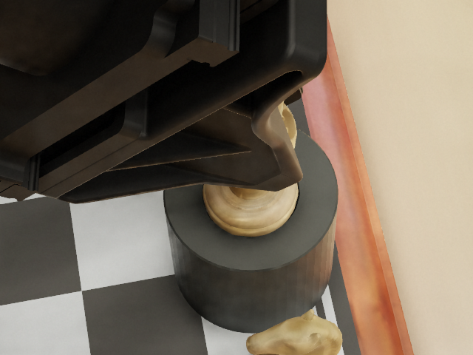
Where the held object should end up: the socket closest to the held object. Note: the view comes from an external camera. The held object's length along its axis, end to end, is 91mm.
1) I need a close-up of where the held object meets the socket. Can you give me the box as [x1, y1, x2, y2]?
[150, 120, 320, 290]
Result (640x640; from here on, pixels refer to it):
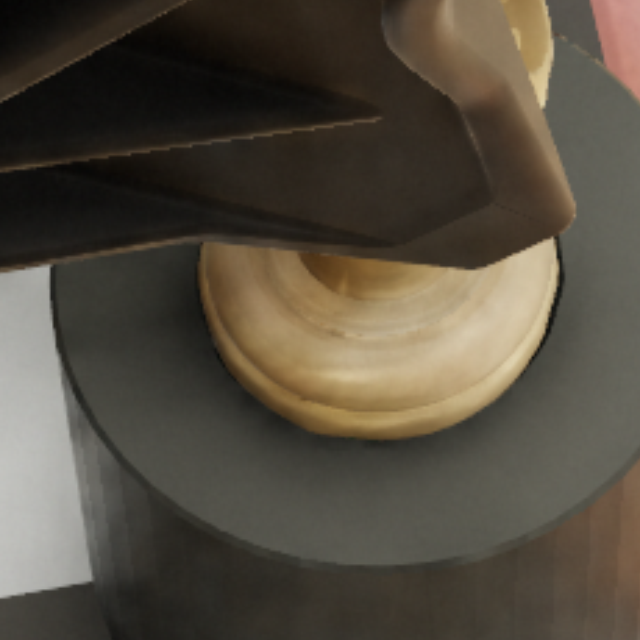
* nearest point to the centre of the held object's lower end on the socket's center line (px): [378, 261]
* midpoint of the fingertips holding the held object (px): [531, 61]
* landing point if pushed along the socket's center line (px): [377, 286]
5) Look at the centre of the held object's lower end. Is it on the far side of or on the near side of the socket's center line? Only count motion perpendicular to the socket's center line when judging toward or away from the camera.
near side
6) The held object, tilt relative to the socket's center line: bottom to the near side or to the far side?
far side
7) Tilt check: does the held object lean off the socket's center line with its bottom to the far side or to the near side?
far side
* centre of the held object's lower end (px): [377, 278]
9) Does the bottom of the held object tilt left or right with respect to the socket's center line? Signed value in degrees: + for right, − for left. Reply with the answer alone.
-1.3
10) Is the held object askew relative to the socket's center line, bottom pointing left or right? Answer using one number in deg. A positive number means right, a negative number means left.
-1.3
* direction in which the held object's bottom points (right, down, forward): [0.00, 0.39, 0.92]
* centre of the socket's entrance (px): [378, 269]
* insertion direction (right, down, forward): [0.02, 0.46, 0.89]
